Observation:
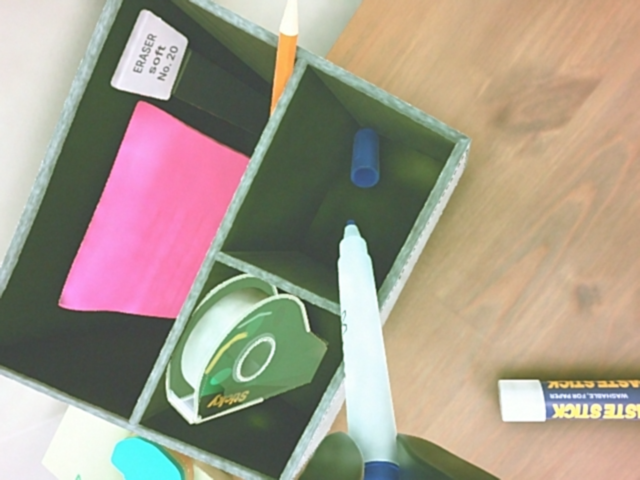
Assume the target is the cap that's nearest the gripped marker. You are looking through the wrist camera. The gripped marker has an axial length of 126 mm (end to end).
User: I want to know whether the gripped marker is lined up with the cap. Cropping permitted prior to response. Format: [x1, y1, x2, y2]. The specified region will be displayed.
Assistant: [300, 130, 450, 280]
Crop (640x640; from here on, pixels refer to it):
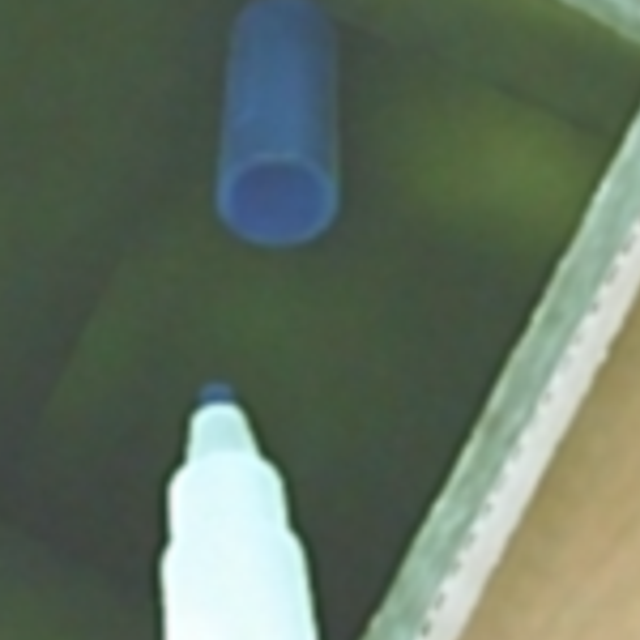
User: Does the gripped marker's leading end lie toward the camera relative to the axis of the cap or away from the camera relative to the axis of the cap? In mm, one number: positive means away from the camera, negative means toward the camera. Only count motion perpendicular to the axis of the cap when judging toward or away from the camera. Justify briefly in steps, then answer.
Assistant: Leading end at [215, 393], cap at [276, 201]
Gap along the axis ≈ 32.9 mm
Pushed straight in, it lands at [228, 202]
Its miss has a component of 3.1 px away from the camera
Scale that way ≈ 6.07 px/mm
Offset = 3.1 / 6.07 = 0.5 mm
Final answer: 0.5
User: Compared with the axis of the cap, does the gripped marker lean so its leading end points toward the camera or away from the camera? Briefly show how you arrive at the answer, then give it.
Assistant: If it were straight, the gripped marker would be seen about 47° from end-on
It's seen about 38° from end-on
Its back end leans 47 - 38 = 9° toward the camera, so its leading end points away from the camera
Final answer: away
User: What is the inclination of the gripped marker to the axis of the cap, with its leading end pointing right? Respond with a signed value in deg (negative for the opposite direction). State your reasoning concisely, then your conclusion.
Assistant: Leading end at [215, 393]
30 mm back along its center line: [233, 570]
If it were straight, that would be at [201, 601]
The difference has a component of 30.3 px right
At about 9.66 px/mm, that's 30.3 / 9.66 = 3.1 mm
Its back end leans asin(3.1 / 30) = 6° that way, so its leading end points left
Final answer: -6
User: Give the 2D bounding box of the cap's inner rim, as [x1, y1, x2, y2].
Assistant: [228, 163, 326, 237]
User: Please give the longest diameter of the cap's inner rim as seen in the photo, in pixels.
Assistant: 98 px
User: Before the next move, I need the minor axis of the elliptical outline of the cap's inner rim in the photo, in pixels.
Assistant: 74 px
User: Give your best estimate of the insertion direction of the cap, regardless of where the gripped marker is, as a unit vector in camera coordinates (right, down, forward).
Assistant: [0.09, -0.75, 0.65]
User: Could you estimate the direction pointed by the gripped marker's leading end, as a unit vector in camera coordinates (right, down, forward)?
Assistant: [-0.01, -0.64, 0.77]
